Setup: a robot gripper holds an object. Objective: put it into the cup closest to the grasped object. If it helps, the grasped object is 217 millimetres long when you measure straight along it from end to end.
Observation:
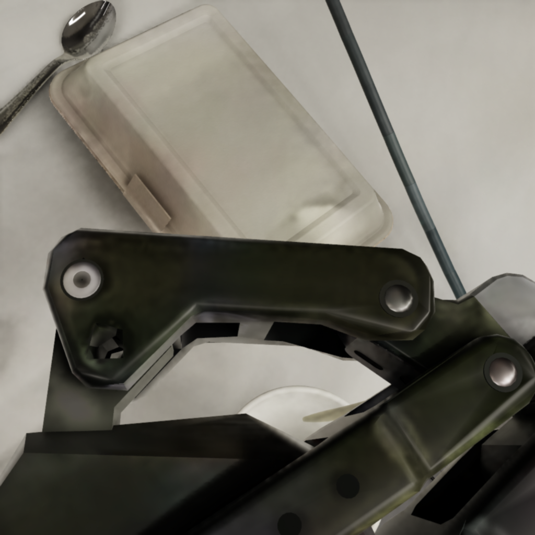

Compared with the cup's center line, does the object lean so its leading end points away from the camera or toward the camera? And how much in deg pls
toward, 1 degree
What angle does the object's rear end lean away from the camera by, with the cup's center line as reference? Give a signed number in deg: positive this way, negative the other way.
1
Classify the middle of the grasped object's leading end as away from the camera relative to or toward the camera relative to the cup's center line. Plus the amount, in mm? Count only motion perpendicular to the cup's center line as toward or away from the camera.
away, 7.4 mm
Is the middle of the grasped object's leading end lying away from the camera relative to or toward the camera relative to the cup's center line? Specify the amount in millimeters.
away, 7.4 mm
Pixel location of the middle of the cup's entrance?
(303,475)
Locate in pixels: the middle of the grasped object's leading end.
(304,419)
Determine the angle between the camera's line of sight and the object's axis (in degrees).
17 degrees
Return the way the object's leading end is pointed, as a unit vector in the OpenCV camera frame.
[-0.22, 0.33, 0.92]
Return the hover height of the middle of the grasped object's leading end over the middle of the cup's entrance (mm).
0.8 mm
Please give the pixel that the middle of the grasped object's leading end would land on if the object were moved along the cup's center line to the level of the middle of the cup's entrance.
(304,419)
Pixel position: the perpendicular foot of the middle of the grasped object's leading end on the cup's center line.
(303,475)
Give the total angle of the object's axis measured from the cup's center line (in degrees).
1 degree
